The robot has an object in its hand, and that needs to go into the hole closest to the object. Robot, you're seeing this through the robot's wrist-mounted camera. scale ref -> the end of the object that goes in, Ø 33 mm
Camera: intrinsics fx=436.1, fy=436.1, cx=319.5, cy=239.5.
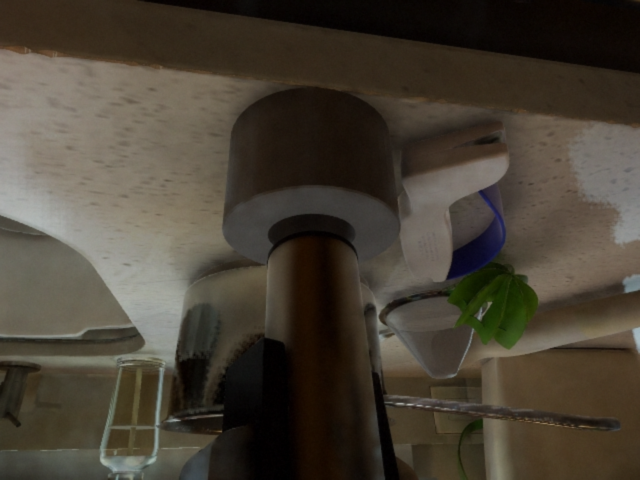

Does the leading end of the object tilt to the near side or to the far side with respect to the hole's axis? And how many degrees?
Far side, 14°
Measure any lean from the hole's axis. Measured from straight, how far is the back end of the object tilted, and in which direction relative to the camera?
14°, toward the camera
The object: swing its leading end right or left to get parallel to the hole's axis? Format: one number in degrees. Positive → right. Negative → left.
1
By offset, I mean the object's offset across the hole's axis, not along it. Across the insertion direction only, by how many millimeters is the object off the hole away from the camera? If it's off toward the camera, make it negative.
-17.6 mm
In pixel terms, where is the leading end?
(312, 260)
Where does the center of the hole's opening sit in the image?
(311, 236)
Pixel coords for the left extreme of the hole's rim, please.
(267, 237)
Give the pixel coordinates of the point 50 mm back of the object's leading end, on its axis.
(318, 398)
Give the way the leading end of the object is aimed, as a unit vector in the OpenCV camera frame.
[-0.04, -0.76, 0.65]
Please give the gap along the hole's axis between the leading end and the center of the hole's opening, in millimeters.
19.2 mm
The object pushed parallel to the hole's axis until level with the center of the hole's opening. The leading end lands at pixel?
(311, 214)
